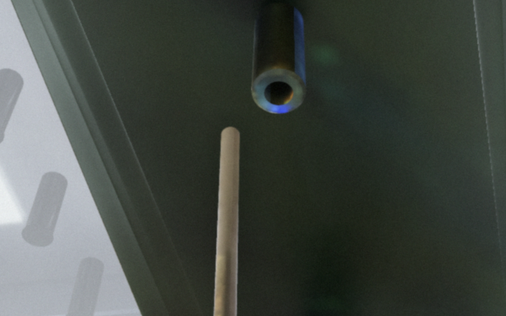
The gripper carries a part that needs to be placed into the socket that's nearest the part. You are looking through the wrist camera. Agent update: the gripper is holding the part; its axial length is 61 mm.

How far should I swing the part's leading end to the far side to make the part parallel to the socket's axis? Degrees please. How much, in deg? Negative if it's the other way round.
3

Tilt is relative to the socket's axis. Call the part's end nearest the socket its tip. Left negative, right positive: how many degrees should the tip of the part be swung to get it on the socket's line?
2°

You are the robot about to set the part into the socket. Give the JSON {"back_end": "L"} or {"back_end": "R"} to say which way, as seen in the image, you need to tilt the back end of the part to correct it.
{"back_end": "L"}

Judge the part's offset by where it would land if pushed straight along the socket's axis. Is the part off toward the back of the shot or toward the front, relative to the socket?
Toward the front

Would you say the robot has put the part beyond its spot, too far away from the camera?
No

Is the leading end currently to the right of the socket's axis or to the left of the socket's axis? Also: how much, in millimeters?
5.4 mm left

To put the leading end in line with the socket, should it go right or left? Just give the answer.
right

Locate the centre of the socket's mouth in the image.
(278, 93)

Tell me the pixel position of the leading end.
(230, 132)

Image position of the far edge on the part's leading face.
(230, 139)

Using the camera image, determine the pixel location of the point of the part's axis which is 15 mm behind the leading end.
(227, 237)

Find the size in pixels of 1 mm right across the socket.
8.0

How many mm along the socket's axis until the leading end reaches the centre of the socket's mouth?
14.0 mm

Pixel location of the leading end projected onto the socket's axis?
(278, 167)

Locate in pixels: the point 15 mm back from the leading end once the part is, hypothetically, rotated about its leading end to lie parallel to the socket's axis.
(222, 231)

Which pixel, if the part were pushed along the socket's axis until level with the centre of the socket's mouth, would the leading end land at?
(236, 60)
